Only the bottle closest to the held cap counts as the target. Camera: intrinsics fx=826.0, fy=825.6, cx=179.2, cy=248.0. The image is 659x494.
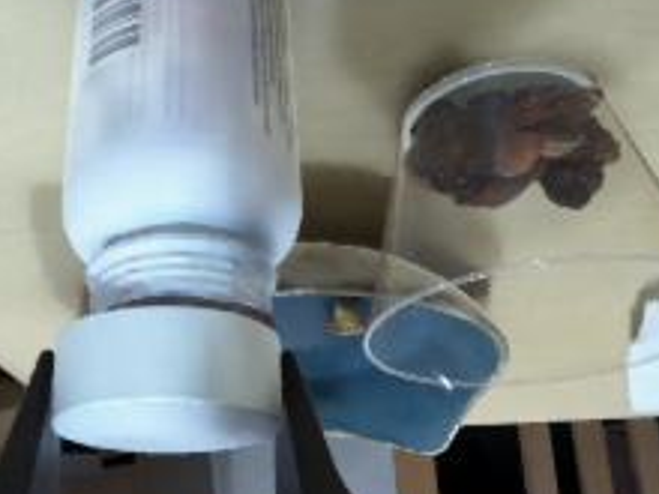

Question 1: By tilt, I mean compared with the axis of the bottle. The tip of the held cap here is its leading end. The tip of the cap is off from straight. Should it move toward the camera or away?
away

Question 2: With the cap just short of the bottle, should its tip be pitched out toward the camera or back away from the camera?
Back away from the camera

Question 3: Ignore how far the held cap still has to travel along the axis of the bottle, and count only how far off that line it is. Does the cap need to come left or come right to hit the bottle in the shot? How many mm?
Right, 2.9 mm
